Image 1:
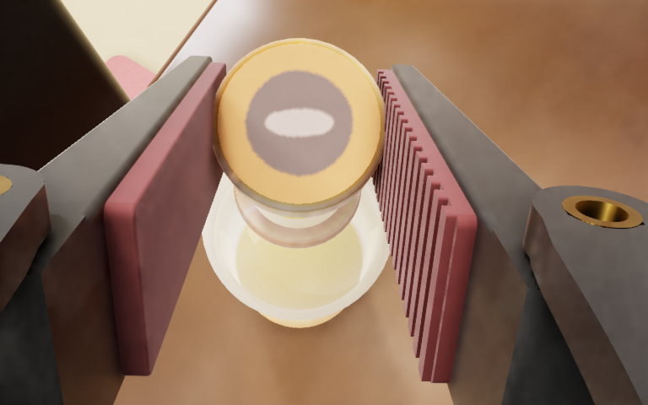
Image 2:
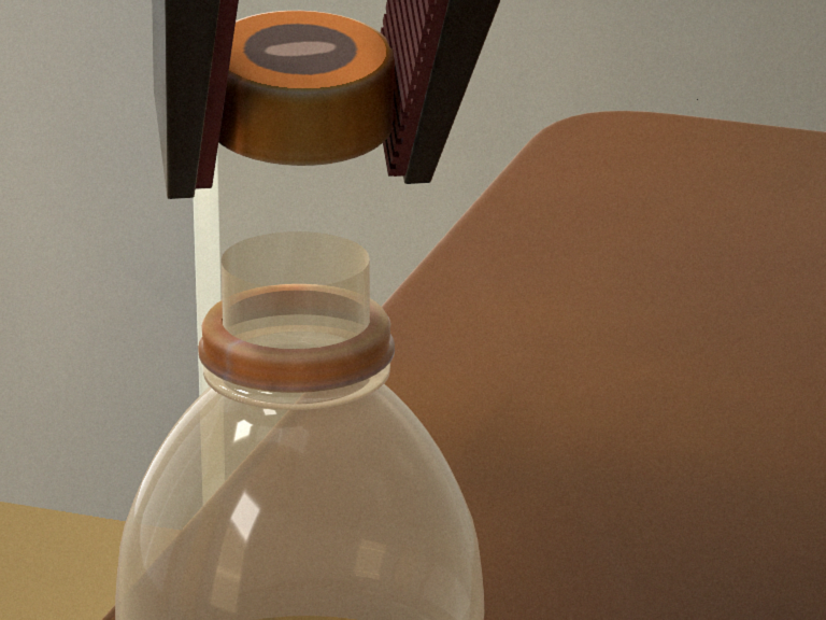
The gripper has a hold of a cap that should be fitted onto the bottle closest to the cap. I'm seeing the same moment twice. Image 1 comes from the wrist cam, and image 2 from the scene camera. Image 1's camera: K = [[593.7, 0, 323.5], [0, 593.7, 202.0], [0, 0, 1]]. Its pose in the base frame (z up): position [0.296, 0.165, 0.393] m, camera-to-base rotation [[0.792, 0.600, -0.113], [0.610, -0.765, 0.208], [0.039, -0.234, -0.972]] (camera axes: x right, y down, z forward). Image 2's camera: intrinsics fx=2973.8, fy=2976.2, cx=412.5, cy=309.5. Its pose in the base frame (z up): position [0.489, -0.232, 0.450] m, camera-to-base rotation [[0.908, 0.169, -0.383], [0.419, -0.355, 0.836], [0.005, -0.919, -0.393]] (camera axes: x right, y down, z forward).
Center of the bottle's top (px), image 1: (297, 179)
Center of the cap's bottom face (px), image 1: (299, 137)
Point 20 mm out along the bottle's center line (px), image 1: (297, 155)
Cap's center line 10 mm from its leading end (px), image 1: (299, 127)
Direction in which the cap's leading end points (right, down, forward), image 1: [-0.04, 0.09, 1.00]
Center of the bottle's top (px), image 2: (296, 318)
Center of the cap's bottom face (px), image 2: (299, 120)
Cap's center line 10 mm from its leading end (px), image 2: (300, 68)
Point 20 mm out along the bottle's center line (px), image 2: (295, 213)
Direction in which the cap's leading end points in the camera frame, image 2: [-0.04, 0.85, 0.52]
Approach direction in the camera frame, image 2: [0.00, 0.92, 0.39]
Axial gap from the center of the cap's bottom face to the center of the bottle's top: 3.77 cm
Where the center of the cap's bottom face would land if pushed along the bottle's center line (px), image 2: (301, 322)
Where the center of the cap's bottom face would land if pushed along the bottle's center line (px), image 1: (299, 186)
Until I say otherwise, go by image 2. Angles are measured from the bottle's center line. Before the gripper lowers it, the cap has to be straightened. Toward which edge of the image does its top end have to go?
Left
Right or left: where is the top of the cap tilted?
right
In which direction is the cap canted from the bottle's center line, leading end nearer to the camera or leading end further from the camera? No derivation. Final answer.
Further
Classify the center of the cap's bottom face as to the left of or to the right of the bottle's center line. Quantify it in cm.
0.08 cm right
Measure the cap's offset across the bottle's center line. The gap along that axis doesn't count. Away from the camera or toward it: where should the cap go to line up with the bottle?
Away from it
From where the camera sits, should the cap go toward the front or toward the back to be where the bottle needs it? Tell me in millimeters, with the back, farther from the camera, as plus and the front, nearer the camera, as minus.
+1.7 mm
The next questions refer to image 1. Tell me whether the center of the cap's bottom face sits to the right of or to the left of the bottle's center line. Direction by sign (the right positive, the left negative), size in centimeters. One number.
0.05
